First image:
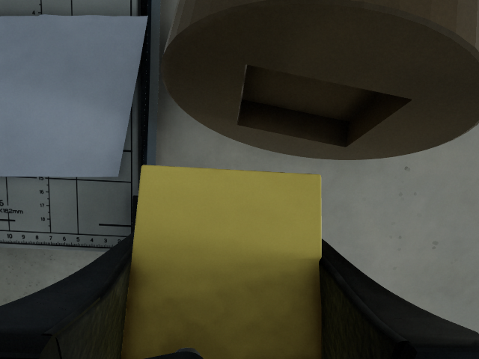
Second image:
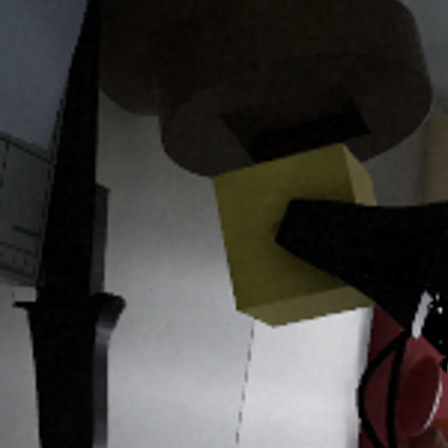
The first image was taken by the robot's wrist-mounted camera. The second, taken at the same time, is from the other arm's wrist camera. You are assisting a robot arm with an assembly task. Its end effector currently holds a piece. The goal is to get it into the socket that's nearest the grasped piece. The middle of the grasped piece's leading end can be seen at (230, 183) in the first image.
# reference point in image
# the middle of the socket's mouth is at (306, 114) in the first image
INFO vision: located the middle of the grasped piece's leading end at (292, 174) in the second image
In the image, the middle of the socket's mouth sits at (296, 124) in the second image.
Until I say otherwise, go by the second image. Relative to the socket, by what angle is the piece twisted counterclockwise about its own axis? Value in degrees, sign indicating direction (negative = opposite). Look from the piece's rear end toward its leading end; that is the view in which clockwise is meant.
0

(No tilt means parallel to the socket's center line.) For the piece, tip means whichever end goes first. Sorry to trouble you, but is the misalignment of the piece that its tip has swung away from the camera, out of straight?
No

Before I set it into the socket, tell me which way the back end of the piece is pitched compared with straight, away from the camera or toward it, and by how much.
Away from the camera by 9°

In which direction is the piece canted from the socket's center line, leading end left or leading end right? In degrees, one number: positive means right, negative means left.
-1

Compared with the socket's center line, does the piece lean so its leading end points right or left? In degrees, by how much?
1 degree left

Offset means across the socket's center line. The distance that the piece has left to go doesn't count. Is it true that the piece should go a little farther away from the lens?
Yes

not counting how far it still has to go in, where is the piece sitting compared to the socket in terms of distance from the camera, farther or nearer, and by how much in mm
nearer, 27 mm
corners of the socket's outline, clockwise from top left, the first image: (245, 63), (412, 99), (345, 147), (236, 124)
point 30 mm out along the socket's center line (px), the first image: (296, 178)
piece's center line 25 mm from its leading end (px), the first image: (227, 242)
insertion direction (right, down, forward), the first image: [0.19, -0.96, 0.19]
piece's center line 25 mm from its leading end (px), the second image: (304, 227)
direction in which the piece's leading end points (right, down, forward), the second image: [-0.15, -0.93, 0.33]
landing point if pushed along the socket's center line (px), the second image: (279, 102)
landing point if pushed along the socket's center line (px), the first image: (246, 103)
